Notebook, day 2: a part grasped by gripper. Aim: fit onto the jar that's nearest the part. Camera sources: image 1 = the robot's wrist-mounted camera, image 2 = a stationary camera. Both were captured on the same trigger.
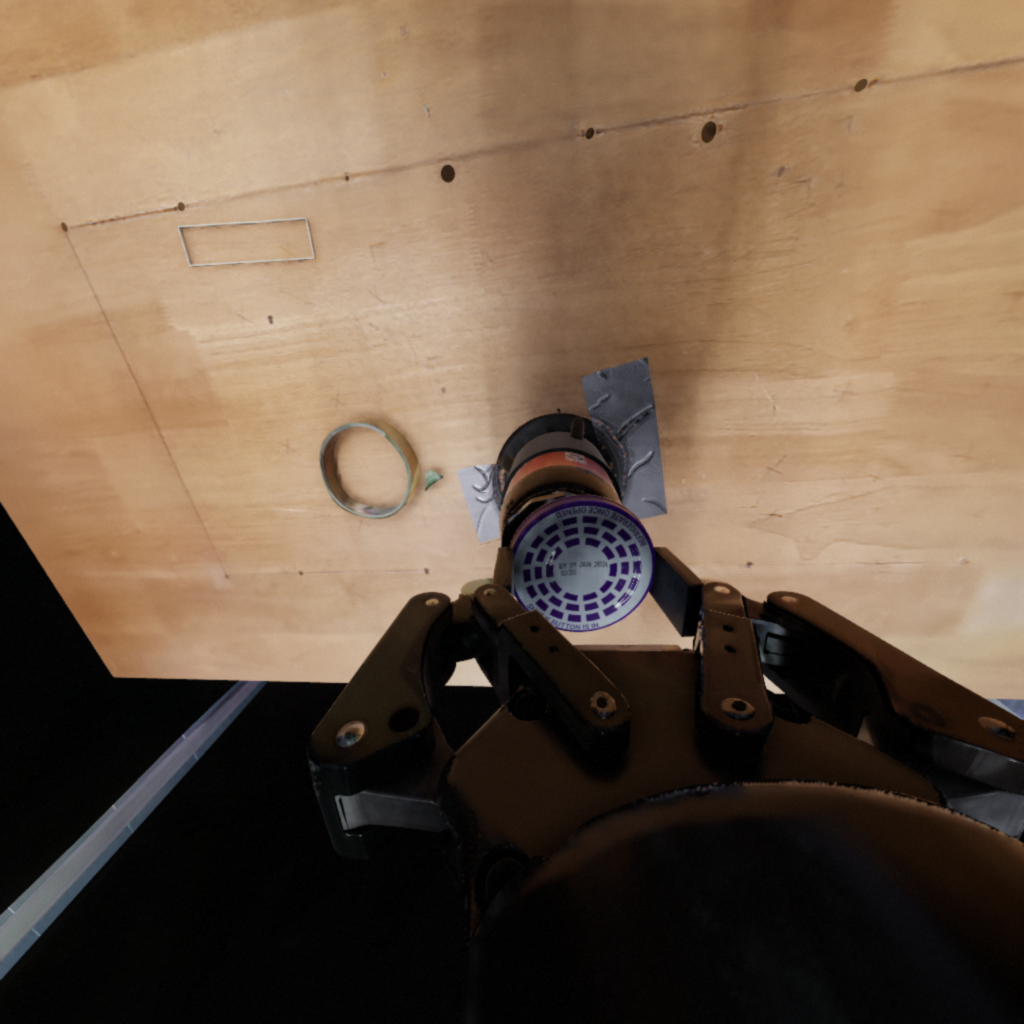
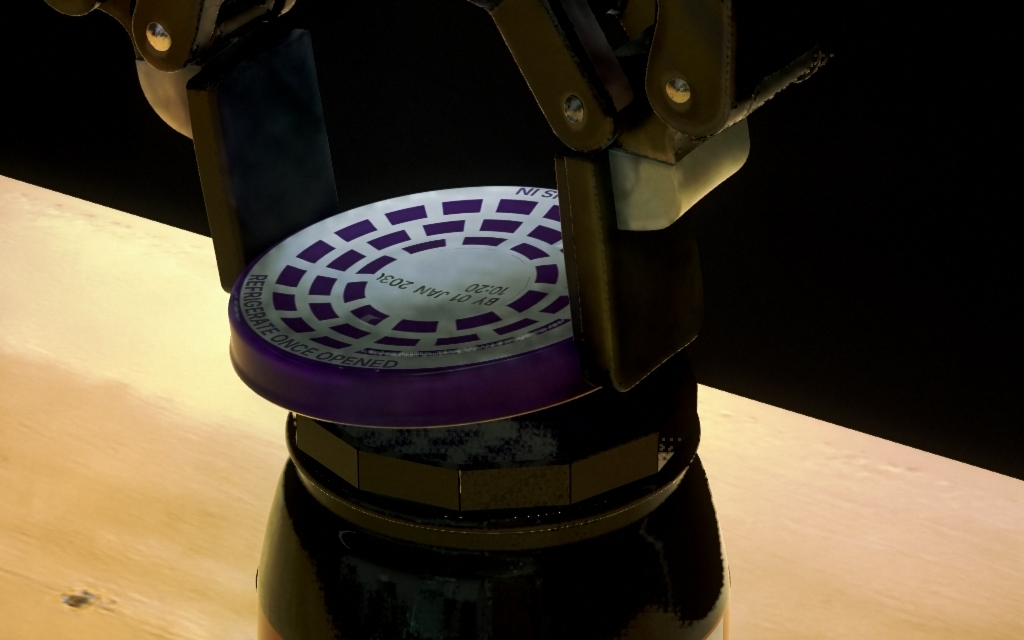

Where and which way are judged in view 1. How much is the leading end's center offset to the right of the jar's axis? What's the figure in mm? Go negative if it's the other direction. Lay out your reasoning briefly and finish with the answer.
Leading end at (578, 563), jar at (561, 555)
Gap along the axis ≈ 4.6 mm
Pushed straight on, it lands at (578, 558)
Its miss has a component of 16.2 px right
Scale that way ≈ 2.1 px/mm
Offset = 16.2 / 2.1 = 7.7 mm
=> 7.7
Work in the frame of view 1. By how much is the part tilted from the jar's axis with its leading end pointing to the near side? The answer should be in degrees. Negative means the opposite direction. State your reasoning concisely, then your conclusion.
Leading end at (578, 563)
10 mm back along its center line: (582, 573)
If it were straight, that would be at (580, 574)
The difference has a component of 0.6 px to the near side
At about 1.96 px/mm, that's 0.6 / 1.96 = 0.3 mm
Its rear end leans asin(0.3 / 10) = 2° that way, so its leading end points to the far side
=> -2
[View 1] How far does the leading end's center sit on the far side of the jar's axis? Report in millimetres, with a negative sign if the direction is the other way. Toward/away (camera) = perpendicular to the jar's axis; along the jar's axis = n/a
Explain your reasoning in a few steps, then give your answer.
View 1: leading end at (578, 563), jar at (561, 555)
View 2: leading end at (455, 325), jar at (492, 372)
Let g be the gap along the axis, d the offset away from view 1's camera, and s the offset to the right in view 1
s ≈ 7.7 mm
In view 1 it looks 3.9 mm out along the axis: 0.48 g + 0.88 d - 0.04 s = 3.9
In view 2 it looks 6.9 mm out along the axis: 0.89 g + 0.39 d + 0.24 s = 6.9
Solving: g = 4.7 mm, d = 2.2 mm
=> 2.2
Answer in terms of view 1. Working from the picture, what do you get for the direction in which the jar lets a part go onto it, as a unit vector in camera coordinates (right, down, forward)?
[0.11, -0.36, 0.93]
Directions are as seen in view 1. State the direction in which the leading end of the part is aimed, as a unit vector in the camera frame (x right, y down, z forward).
[0.01, -0.33, 0.95]
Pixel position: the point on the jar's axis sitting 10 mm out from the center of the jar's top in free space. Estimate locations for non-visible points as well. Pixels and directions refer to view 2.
(491, 311)
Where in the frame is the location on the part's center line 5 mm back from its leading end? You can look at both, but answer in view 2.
(451, 295)
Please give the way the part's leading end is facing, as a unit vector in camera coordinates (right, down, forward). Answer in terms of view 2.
[0.11, 0.90, 0.42]
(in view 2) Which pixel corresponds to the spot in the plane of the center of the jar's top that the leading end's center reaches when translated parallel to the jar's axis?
(456, 353)
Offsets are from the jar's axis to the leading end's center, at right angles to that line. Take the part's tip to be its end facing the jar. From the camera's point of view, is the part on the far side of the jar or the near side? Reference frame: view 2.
The far side
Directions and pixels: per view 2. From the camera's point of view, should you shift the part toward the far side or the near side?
The near side
